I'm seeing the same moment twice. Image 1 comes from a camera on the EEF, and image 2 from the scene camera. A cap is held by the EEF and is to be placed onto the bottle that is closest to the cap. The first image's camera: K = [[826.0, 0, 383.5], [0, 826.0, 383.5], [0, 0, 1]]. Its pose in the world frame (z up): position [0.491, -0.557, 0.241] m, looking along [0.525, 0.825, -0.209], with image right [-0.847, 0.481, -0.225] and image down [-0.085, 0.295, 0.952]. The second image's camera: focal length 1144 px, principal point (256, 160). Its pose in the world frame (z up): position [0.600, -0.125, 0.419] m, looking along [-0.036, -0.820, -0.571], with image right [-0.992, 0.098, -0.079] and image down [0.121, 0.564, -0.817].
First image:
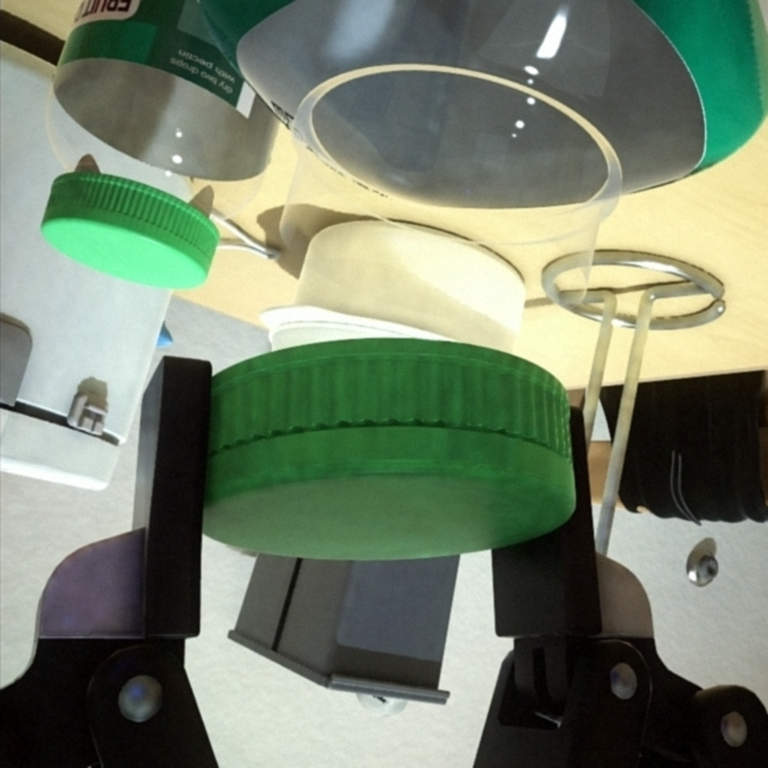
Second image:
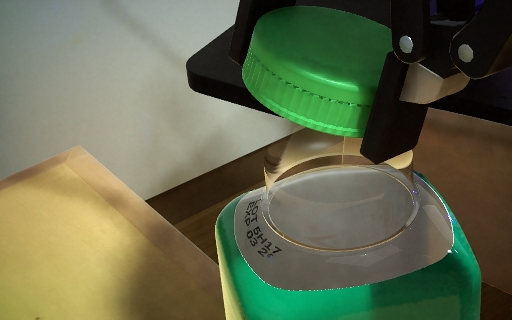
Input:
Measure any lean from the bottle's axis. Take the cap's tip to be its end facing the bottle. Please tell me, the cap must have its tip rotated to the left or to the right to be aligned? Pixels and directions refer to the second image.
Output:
To the right.
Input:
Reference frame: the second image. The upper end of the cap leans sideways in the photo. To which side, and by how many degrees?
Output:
Right, 17°
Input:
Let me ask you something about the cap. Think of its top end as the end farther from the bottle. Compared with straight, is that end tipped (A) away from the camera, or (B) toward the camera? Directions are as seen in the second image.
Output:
A
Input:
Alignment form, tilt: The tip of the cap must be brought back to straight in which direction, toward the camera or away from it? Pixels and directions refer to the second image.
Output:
The tip must be brought back 4° away from the camera.
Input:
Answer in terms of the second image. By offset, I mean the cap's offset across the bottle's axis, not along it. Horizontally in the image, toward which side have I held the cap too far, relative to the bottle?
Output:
The left.
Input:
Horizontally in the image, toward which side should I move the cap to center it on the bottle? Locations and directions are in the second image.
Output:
The right.
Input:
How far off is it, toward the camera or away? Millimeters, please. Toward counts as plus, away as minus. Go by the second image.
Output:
-1.3 mm
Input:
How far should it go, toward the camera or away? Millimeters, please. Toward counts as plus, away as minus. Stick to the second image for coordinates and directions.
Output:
+1.3 mm
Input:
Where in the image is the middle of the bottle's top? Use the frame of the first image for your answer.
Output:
(451, 177)
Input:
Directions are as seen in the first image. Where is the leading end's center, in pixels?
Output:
(379, 417)
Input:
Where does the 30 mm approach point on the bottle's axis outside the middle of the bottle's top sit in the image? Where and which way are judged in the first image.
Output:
(413, 343)
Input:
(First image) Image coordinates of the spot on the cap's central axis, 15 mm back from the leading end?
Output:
(381, 510)
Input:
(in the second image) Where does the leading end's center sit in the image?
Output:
(328, 90)
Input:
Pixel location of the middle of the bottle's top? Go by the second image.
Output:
(340, 196)
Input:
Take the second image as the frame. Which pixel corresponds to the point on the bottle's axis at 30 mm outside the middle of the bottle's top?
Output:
(336, 125)
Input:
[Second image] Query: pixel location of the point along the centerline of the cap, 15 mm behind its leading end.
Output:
(340, 50)
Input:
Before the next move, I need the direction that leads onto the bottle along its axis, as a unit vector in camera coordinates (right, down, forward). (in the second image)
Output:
[0.08, 0.82, 0.57]
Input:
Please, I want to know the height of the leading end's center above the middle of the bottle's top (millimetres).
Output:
43.2 mm
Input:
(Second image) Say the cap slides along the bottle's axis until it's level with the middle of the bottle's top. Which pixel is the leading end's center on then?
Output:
(333, 194)
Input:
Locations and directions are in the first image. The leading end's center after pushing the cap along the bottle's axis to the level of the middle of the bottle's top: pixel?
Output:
(437, 173)
